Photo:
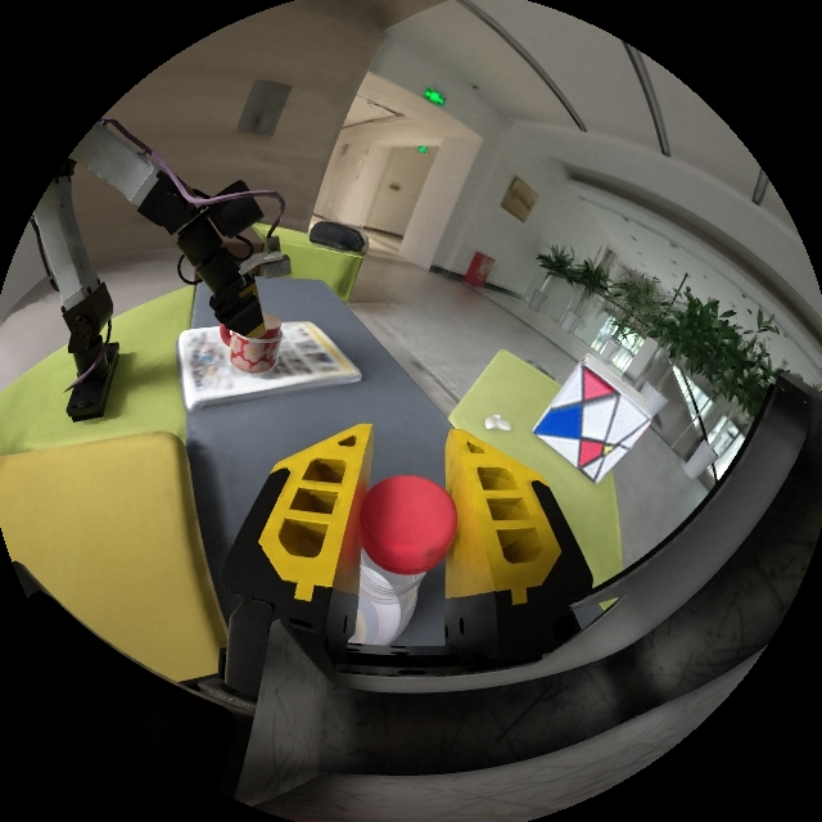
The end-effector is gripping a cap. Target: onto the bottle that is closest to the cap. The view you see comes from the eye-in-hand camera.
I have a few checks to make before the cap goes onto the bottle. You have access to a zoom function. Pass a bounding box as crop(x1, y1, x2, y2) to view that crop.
crop(270, 470, 440, 640)
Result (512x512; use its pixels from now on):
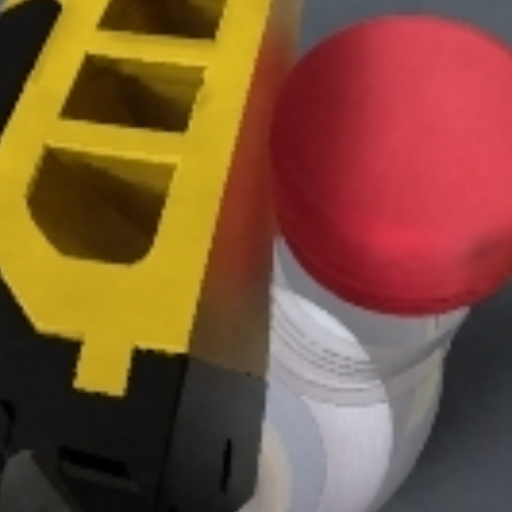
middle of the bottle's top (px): (374, 257)
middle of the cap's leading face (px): (408, 197)
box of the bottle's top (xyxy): [264, 163, 476, 361]
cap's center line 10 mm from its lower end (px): (414, 152)
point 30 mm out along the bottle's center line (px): (461, 143)
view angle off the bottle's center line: 29°
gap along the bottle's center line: 13 mm
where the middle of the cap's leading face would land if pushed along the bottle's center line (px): (375, 240)
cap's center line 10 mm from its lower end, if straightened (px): (438, 156)
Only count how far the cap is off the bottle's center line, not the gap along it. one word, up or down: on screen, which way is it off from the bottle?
up
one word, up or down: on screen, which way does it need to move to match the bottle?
down
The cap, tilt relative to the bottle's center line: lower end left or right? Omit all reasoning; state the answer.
right
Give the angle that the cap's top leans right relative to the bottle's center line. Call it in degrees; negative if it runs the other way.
-15
